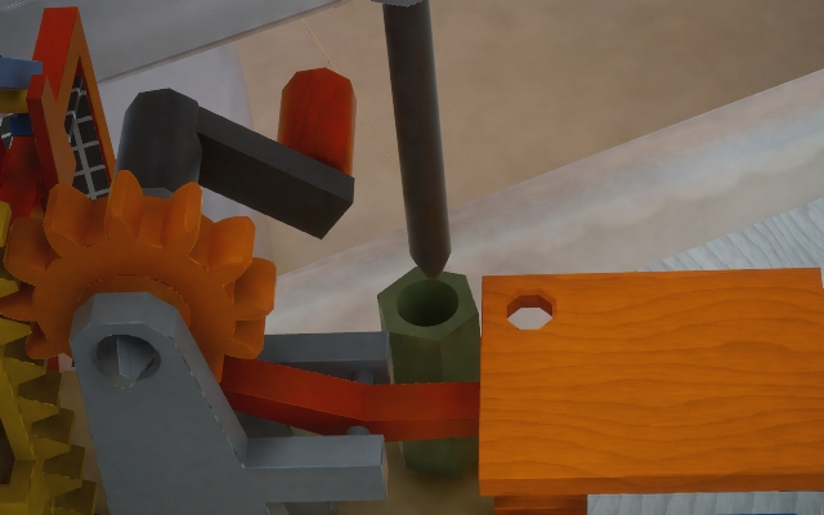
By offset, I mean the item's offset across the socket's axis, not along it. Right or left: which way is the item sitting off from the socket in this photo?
right
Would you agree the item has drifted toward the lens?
Yes
